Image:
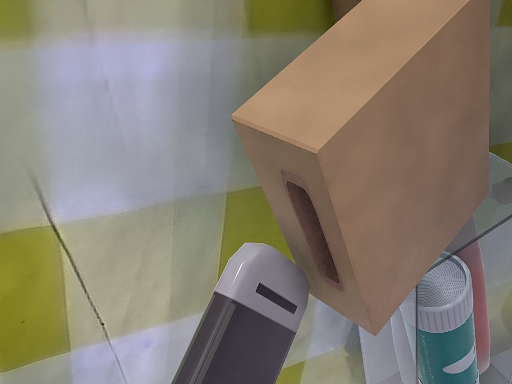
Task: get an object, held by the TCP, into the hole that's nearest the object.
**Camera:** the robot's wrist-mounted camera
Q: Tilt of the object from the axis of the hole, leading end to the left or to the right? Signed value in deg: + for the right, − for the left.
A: -19
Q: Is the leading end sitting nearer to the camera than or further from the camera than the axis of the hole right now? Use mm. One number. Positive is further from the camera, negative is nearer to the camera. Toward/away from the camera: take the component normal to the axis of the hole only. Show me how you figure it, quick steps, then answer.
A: Leading end at (283, 257), hole at (315, 236)
Gap along the axis ≈ 5.4 mm
Pushed straight in, it lands at (298, 242)
Its miss has a component of 15.1 px further from the camera
Scale that way ≈ 1.47 px/mm
Offset = 15.1 / 1.47 = 10.3 mm
Final answer: 10.3
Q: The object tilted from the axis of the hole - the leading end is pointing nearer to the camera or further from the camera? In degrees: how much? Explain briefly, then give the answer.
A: If it were straight, the object would be seen about 73° from end-on
It's seen about 81° from end-on
Its tail end leans 81 - 73 = 8° further from the camera, so its leading end points nearer to the camera
Final answer: 8 deg nearer
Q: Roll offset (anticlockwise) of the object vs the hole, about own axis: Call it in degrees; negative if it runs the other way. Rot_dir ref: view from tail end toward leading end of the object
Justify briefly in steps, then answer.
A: Across its leading end, its midline runs from (275, 254) to (292, 260)
Matched to the hole, that would run from (274, 254) to (292, 260)
So it's rolled about 0°
Final answer: 0
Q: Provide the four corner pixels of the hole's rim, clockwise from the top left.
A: (282, 178), (308, 190), (342, 286), (320, 273)
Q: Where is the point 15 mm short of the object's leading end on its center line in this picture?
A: (257, 317)
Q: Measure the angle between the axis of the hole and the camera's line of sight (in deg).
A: 69
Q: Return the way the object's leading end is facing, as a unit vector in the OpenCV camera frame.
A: [0.41, -0.88, 0.24]
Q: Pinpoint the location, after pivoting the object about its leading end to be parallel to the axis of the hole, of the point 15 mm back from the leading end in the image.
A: (240, 304)
